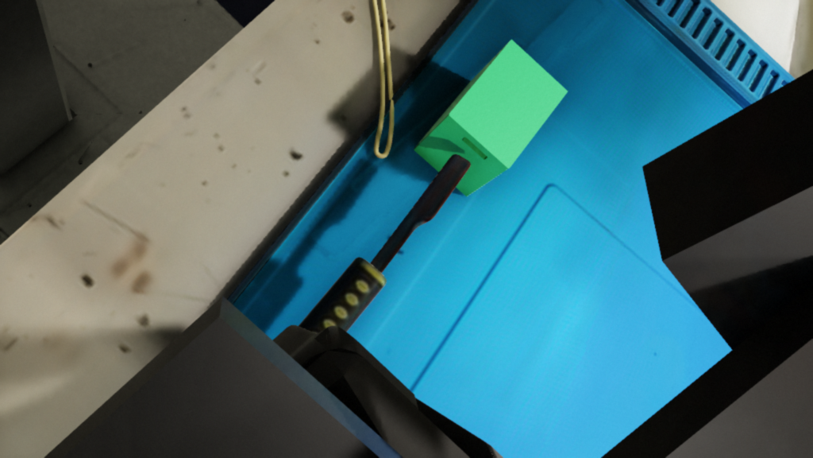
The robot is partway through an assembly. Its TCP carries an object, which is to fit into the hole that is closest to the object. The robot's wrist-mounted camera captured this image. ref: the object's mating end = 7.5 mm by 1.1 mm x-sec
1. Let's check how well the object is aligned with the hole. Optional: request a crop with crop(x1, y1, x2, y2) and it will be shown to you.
crop(410, 120, 530, 240)
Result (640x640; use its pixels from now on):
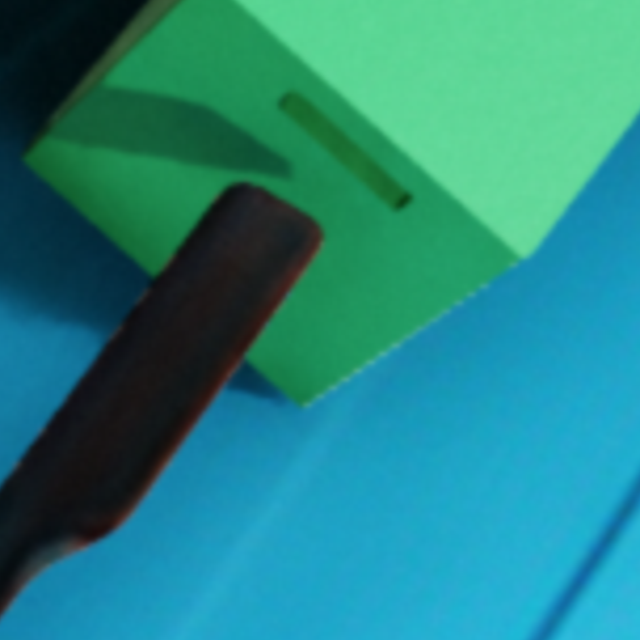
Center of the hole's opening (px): (345, 150)
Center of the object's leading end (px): (290, 201)
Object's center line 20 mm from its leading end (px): (78, 459)
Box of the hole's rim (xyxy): [278, 90, 411, 209]
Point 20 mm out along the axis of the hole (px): (143, 405)
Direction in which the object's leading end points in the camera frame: [0.60, -0.73, 0.33]
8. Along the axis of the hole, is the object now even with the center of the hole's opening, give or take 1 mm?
No
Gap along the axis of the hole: 3.5 mm
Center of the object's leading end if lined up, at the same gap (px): (310, 194)
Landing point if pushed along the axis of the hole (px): (324, 157)
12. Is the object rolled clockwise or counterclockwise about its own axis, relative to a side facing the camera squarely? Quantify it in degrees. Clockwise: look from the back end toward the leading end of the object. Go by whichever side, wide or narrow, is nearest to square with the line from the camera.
Clockwise, 3°
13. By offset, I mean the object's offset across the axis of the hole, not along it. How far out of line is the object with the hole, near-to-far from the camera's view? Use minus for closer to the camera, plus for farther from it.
+2.1 mm
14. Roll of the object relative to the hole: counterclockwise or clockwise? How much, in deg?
Counterclockwise, 3°
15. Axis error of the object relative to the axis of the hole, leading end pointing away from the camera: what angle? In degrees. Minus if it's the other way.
-3
